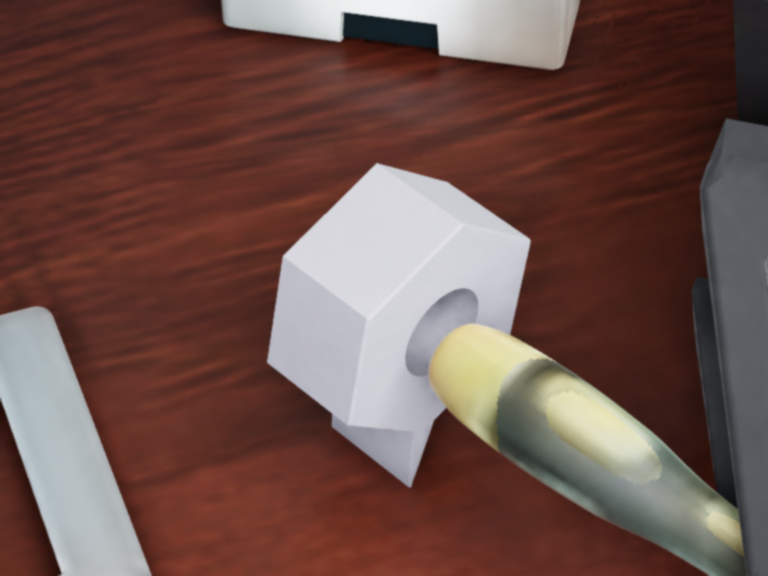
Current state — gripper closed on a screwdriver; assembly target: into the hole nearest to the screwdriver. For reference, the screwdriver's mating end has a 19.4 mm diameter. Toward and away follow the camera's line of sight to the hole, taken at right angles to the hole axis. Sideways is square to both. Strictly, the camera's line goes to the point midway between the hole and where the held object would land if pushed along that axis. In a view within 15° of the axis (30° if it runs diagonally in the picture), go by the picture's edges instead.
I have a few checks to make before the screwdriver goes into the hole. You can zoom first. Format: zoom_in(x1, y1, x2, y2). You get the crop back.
zoom_in(250, 80, 720, 550)
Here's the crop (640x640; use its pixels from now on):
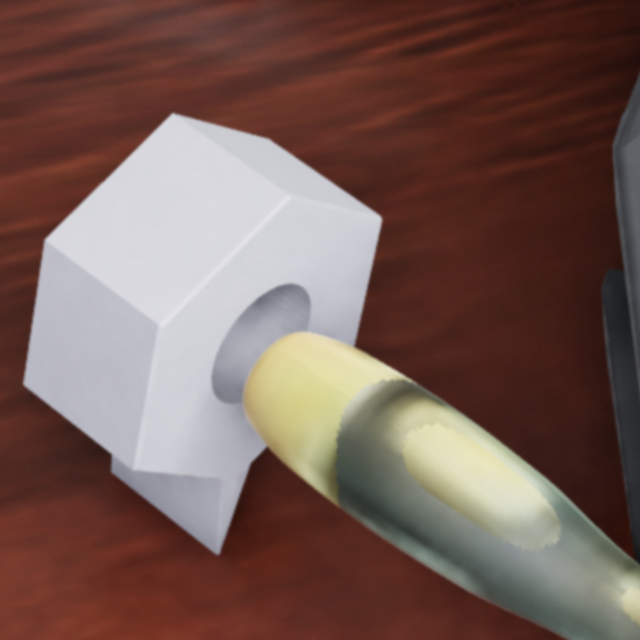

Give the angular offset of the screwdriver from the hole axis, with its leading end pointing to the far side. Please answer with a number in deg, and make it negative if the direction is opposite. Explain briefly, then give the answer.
If it were straight, the screwdriver would be seen about 61° from end-on
It's seen about 67° from end-on
Its tail end leans 67 - 61 = 6° to the far side, so its leading end points to the near side
Final answer: -6

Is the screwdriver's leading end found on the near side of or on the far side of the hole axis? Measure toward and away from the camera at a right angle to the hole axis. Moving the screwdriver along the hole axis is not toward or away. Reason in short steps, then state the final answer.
Leading end at (264, 366), hole at (261, 344)
Gap along the axis ≈ 4.4 mm
Pushed straight in, it lands at (242, 350)
Its miss has a component of 11.4 px to the near side
Scale that way ≈ 3.4 px/mm
Offset = 11.4 / 3.4 = 3.4 mm
Final answer: near side
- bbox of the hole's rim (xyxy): [211, 283, 310, 403]
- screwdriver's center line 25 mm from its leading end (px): (400, 460)
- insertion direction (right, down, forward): [-0.69, -0.51, 0.51]
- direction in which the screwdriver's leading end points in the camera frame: [-0.75, -0.52, 0.42]
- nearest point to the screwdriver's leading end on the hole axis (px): (283, 360)
